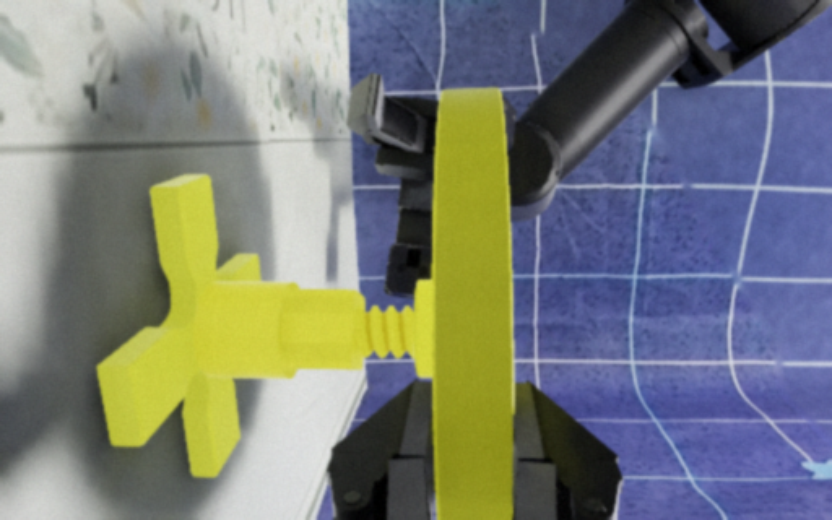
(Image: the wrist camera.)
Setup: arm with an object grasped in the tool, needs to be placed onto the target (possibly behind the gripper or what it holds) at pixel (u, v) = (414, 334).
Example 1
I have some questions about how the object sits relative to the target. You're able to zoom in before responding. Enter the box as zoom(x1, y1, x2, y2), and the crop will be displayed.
zoom(350, 260, 520, 430)
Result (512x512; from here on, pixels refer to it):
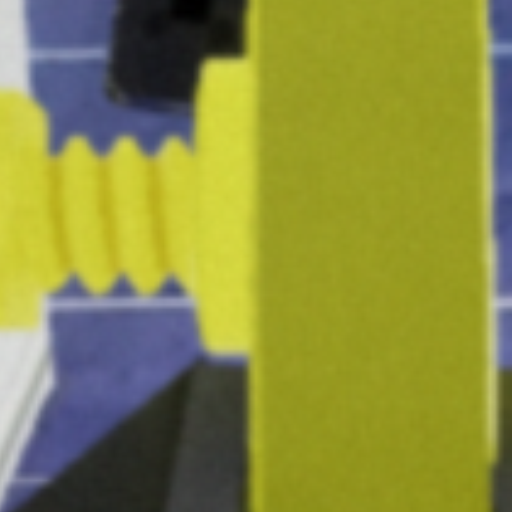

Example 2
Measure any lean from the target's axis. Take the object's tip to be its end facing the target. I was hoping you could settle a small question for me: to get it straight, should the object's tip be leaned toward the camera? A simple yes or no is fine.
Yes

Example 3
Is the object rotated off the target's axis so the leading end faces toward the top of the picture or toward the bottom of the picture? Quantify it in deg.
1° down
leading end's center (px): [207, 204]
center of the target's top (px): [194, 224]
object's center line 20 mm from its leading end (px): [349, 204]
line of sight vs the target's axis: 86°
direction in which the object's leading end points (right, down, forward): [-1.00, 0.01, 0.10]
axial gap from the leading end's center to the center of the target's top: 0.2 cm
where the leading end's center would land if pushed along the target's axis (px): [195, 204]
